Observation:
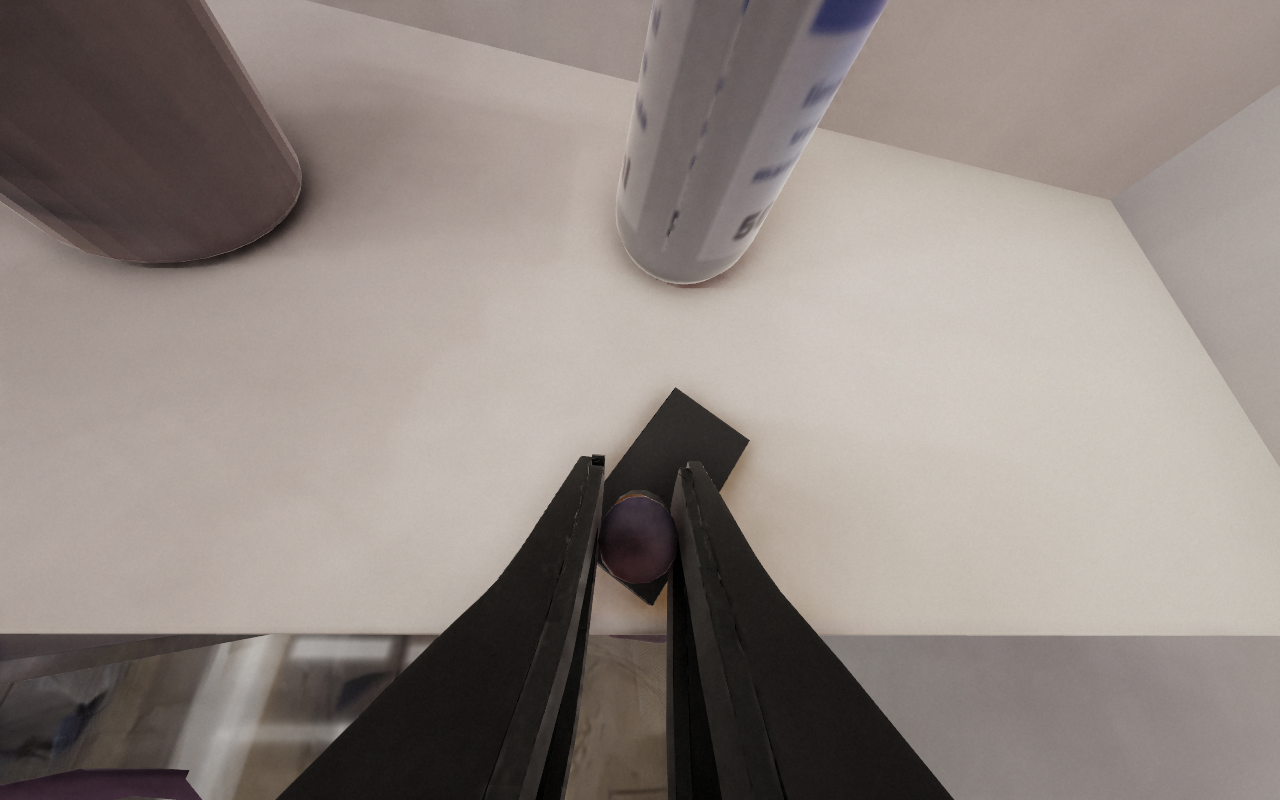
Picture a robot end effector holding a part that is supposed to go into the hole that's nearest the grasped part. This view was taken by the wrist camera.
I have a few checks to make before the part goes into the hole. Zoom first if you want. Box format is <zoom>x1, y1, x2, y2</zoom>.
<zoom>490, 460, 720, 690</zoom>
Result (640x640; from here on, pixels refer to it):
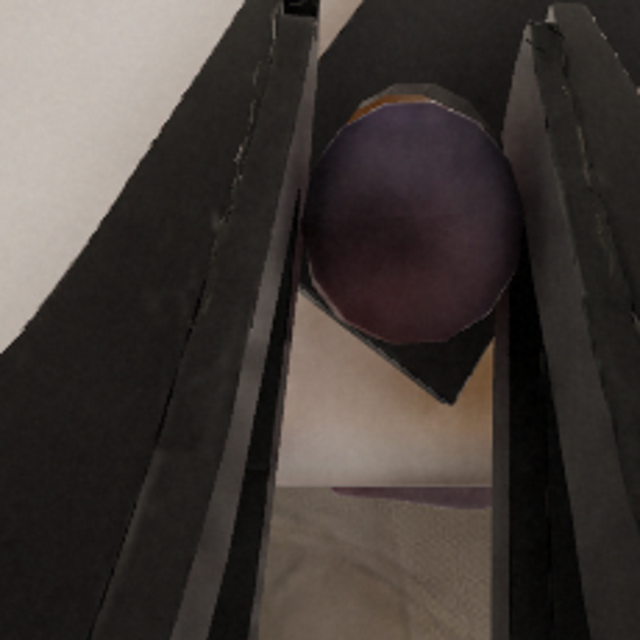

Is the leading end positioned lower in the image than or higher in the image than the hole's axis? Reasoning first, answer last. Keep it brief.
Leading end at (393, 237), hole at (419, 174)
Gap along the axis ≈ 7.4 mm
Pushed straight in, it lands at (379, 244)
Its miss has a component of 70.4 px toward the bottom of the picture
Scale that way ≈ 10.75 px/mm
Offset = 70.4 / 10.75 = 6.5 mm
Answer: lower

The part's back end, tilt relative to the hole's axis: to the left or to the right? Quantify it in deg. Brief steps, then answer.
Leading end at (393, 237)
30 mm back along its center line: (411, 219)
If it were straight, that would be at (474, 201)
The difference has a component of 61.5 px to the left
At about 14.78 px/mm, that's 61.5 / 14.78 = 4.2 mm
Its back end leans asin(4.2 / 30) = 8° that way, so its leading end points to the right
Answer: 8 degrees left

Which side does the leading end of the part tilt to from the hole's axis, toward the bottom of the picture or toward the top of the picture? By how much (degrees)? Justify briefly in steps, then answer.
Leading end at (393, 237)
30 mm back along its center line: (411, 219)
If it were straight, that would be at (474, 201)
The difference has a component of 19.0 px toward the bottom of the picture
At about 15.89 px/mm, that's 19.0 / 15.89 = 1.2 mm
Its back end leans asin(1.2 / 30) = 2° that way, so its leading end points toward the top of the picture
Answer: 2 degrees up
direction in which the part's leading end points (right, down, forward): [-0.06, 0.37, 0.93]
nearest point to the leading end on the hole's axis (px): (435, 164)
